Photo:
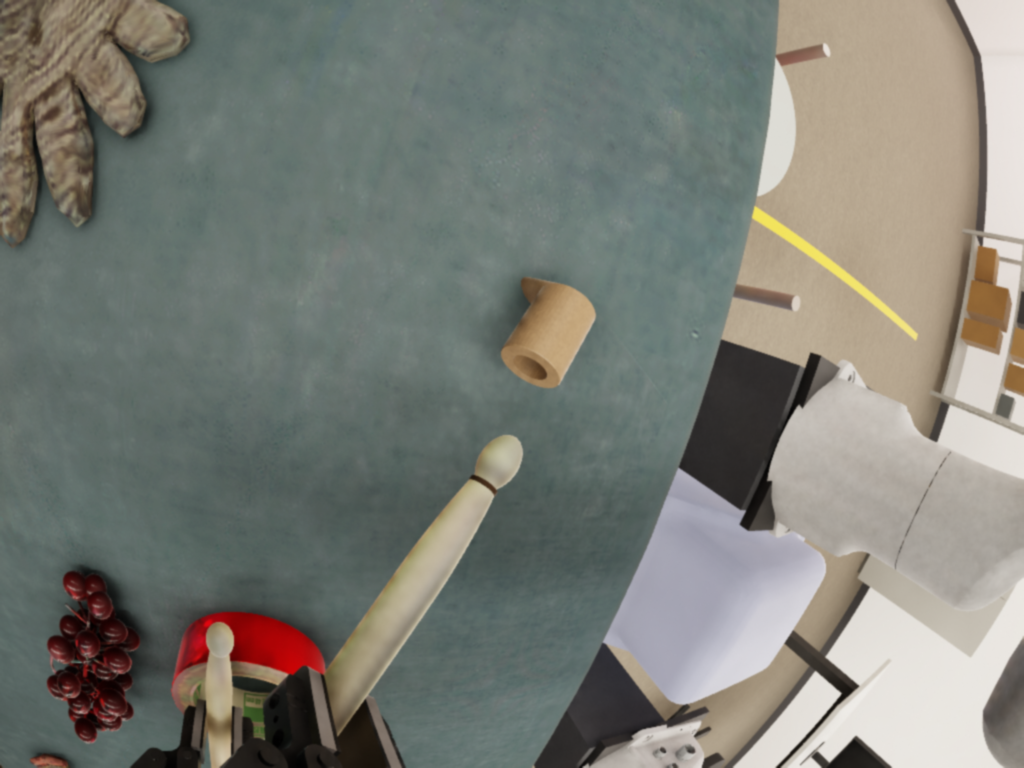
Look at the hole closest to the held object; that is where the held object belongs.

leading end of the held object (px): [515, 437]
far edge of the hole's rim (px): [526, 374]
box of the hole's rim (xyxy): [512, 355, 547, 379]
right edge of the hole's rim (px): [546, 377]
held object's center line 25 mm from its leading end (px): [479, 491]
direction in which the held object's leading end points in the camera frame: [0.52, -0.73, 0.44]
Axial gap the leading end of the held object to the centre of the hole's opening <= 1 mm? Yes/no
no
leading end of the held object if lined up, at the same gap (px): [490, 432]
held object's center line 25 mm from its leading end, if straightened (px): [482, 494]
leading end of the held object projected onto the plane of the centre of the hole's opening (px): [554, 369]
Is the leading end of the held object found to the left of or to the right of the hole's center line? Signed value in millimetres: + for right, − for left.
9.2
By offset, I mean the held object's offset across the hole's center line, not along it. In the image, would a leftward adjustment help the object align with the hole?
Yes
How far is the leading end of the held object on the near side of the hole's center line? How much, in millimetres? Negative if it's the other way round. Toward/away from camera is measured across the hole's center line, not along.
10.2
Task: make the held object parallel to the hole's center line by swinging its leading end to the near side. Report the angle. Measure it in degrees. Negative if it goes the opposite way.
4
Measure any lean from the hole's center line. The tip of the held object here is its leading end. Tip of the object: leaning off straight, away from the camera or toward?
Away
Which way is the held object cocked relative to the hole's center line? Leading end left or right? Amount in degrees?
3° right
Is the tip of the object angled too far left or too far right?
Too far right
